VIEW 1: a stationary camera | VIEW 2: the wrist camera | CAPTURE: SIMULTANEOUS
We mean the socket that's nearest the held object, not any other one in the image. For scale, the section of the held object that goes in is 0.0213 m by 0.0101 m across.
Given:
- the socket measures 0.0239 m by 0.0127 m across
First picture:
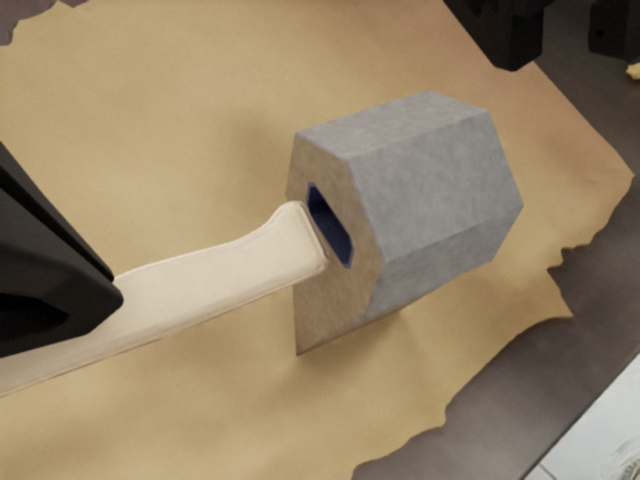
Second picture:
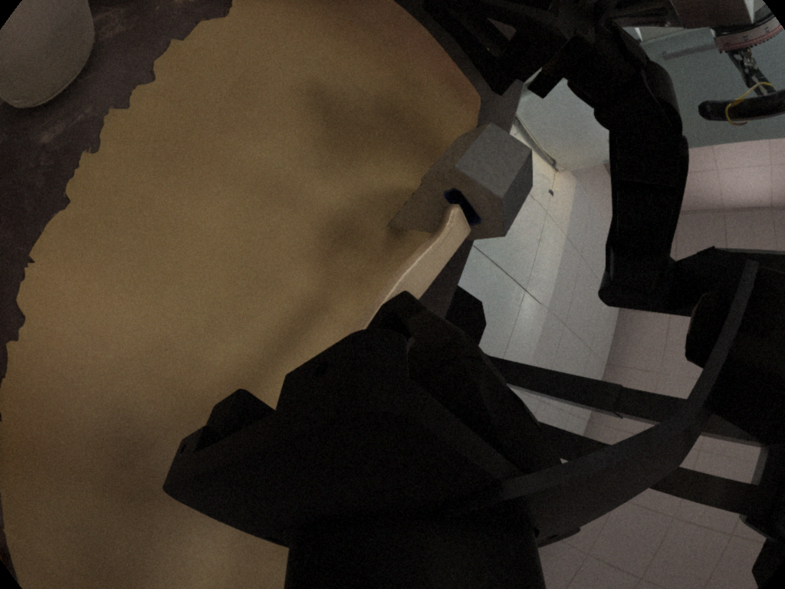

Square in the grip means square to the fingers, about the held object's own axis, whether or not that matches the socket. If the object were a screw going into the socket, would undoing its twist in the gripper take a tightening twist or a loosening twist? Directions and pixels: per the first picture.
It would take a loosening twist of 15.3 degrees.

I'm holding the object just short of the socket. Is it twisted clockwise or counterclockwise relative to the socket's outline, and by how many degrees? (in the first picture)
Clockwise, 16.6 degrees.

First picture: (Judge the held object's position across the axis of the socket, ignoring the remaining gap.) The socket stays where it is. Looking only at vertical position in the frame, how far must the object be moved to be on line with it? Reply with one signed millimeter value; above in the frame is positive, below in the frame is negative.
+1.1 mm

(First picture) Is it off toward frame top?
No

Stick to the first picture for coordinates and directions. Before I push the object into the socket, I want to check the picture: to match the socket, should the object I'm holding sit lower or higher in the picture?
higher

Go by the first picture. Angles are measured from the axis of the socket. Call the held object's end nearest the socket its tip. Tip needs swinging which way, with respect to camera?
Away from the camera.

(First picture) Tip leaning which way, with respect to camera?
Toward the camera.

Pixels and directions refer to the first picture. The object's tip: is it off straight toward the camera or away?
Toward, by 4.2°.

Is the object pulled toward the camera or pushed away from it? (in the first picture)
pulled
